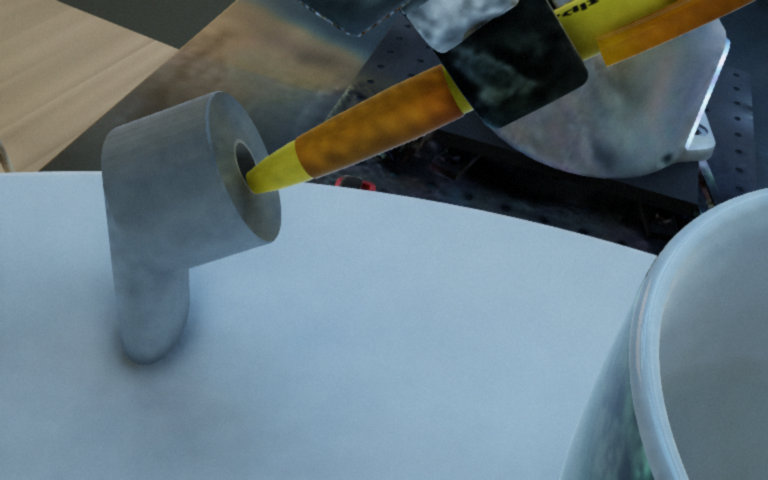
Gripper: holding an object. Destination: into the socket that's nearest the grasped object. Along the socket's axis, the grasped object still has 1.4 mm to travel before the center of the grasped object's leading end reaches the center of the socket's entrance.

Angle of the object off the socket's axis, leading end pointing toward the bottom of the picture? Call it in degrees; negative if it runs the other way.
6
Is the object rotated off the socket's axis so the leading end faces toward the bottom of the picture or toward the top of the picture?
down
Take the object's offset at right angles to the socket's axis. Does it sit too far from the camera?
No.
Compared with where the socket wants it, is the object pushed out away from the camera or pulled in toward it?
Pulled in
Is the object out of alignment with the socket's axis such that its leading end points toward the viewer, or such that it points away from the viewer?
away
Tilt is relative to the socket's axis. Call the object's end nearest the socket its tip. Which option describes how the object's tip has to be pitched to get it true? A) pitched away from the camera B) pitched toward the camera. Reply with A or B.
B
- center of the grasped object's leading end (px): (250, 184)
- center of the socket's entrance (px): (247, 166)
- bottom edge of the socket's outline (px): (256, 190)
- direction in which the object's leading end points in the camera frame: [-0.88, 0.37, 0.30]
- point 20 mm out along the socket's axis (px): (327, 139)
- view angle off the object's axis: 66 deg
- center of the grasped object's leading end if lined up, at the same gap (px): (253, 164)
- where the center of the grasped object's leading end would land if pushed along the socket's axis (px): (245, 185)
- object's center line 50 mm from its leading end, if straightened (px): (462, 113)
